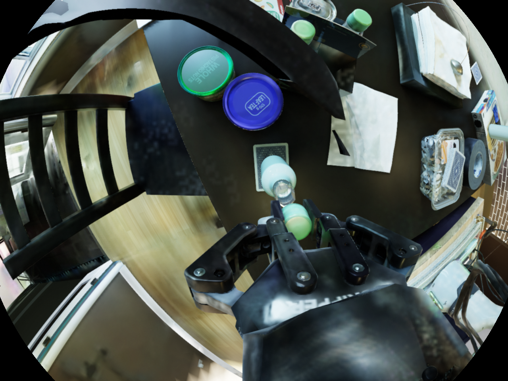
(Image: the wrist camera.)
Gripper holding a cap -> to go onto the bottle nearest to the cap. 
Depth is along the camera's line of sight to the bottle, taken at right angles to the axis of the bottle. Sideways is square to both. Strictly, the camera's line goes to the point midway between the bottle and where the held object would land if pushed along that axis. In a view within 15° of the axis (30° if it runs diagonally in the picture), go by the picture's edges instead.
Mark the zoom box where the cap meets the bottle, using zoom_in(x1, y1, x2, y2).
zoom_in(230, 150, 330, 250)
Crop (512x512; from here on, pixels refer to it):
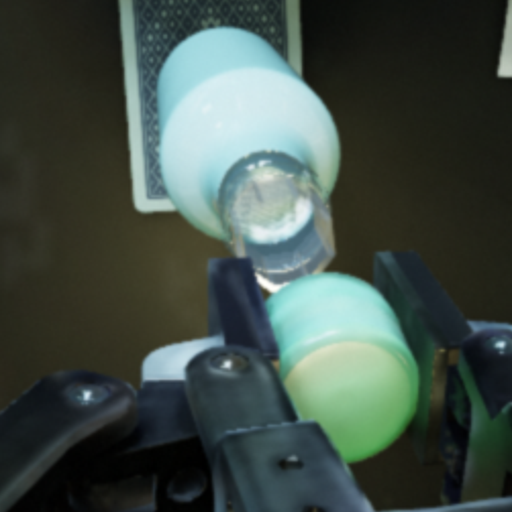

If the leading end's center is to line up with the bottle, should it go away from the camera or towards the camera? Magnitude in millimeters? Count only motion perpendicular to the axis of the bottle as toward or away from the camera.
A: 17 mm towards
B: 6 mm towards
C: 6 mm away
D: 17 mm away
B

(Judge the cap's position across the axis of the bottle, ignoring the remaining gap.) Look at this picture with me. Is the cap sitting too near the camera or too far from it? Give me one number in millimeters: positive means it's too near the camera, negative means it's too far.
-6 mm
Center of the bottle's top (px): [285, 244]
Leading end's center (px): [322, 341]
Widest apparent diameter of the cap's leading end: 151 px
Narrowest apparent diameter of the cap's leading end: 131 px
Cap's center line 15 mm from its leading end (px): [338, 384]
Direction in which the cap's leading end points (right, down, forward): [0.02, -0.32, 0.95]
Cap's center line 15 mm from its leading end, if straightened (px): [338, 382]
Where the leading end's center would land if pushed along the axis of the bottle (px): [295, 271]
